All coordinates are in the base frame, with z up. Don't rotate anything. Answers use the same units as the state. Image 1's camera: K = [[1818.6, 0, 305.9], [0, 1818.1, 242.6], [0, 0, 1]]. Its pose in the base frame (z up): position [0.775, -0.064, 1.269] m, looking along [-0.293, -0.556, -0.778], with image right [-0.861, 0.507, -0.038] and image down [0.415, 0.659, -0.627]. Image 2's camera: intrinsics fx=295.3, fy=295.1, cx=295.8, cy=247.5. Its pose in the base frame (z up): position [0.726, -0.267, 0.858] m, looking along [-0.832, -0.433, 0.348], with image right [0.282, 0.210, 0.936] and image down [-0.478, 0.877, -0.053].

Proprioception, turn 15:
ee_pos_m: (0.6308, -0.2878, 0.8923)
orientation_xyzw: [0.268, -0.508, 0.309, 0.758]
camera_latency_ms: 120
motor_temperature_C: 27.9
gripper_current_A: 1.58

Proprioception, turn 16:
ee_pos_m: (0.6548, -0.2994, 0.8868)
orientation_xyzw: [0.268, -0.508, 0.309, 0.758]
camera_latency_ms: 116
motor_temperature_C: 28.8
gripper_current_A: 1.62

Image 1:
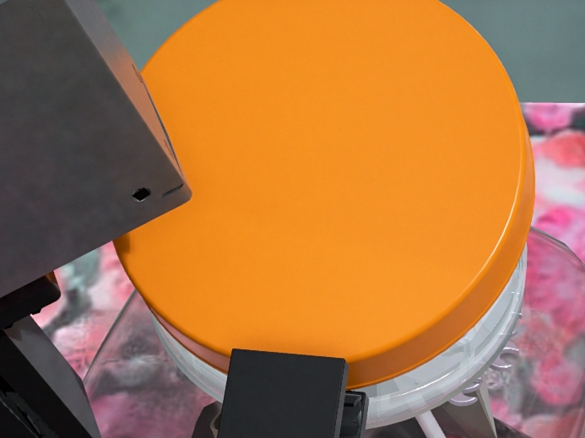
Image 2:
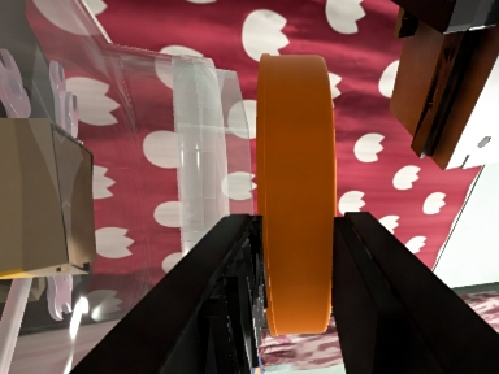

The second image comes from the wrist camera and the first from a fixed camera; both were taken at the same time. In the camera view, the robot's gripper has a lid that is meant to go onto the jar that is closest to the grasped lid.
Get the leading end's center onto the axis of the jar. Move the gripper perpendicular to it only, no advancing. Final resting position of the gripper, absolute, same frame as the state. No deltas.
(0.6523, -0.2999, 0.8868)
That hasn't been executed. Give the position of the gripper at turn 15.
(0.6308, -0.2878, 0.8923)
